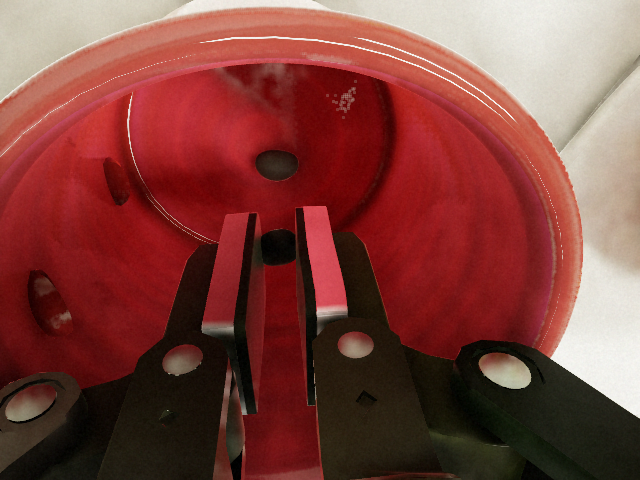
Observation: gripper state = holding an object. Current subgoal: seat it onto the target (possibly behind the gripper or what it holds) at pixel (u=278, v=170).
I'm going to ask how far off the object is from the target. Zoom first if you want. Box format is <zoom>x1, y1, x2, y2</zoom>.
<zoom>180, 120, 370, 310</zoom>
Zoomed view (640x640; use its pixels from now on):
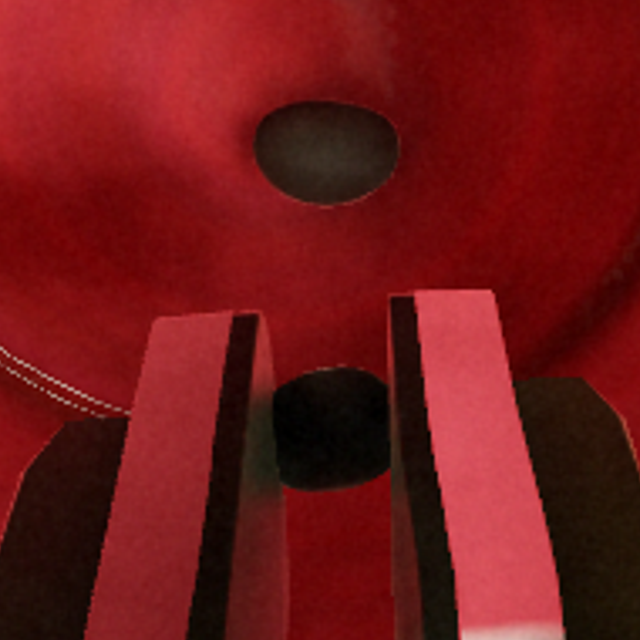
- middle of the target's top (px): (332, 171)
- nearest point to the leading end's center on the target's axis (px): (364, 378)
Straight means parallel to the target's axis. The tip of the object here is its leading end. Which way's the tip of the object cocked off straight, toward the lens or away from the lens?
Toward
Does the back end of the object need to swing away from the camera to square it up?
No
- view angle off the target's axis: 25°
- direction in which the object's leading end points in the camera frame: [-0.14, -0.67, 0.73]
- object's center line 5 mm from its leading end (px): (335, 461)
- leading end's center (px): (330, 409)
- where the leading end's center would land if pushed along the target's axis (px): (305, 198)
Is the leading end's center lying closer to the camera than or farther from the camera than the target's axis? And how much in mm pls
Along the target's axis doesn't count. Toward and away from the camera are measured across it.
2 mm farther
